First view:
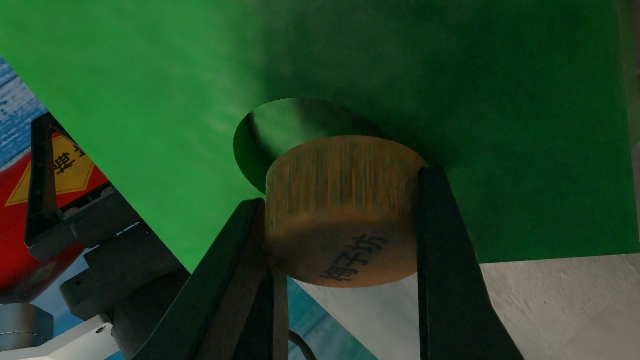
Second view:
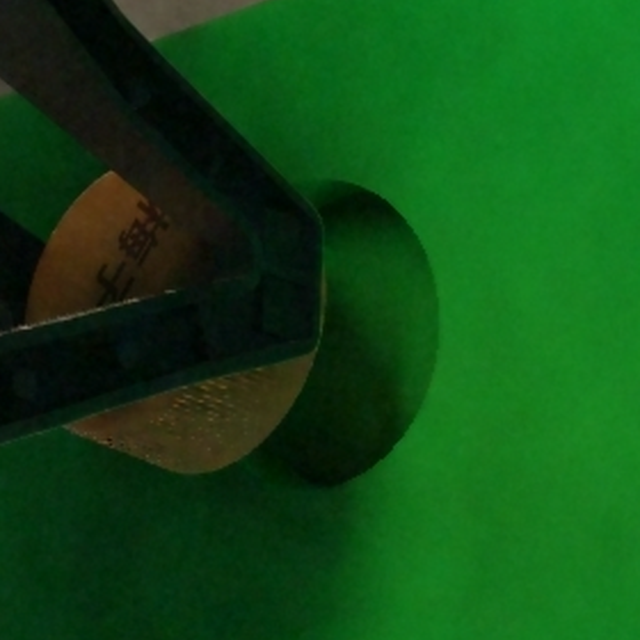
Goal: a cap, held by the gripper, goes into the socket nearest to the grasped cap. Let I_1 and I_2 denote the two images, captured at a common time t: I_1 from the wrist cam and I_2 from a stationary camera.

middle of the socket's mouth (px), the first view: (314, 162)
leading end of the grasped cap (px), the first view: (348, 182)
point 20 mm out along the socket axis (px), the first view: (291, 245)
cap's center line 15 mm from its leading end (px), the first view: (350, 256)
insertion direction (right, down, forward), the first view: [0.19, -0.74, 0.65]
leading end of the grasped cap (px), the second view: (222, 334)
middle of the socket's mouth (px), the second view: (312, 334)
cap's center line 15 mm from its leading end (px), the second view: (115, 290)
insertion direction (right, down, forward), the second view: [0.56, 0.08, 0.83]
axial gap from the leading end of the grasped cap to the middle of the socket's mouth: 5 mm
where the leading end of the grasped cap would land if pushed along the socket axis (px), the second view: (254, 339)
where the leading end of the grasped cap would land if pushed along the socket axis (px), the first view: (353, 161)
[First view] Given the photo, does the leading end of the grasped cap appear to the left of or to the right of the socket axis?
right
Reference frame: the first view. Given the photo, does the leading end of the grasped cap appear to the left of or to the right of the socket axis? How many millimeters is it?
right, 7 mm
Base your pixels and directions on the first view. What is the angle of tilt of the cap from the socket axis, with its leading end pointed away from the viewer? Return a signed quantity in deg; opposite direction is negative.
-8
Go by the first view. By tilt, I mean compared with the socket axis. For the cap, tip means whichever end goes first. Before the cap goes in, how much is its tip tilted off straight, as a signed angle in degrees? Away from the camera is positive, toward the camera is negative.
-8°
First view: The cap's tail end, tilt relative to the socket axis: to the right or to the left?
right
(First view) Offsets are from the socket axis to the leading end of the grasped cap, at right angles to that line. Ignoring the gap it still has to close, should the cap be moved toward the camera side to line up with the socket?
No
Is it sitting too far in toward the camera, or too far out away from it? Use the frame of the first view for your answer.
Too far in toward the camera
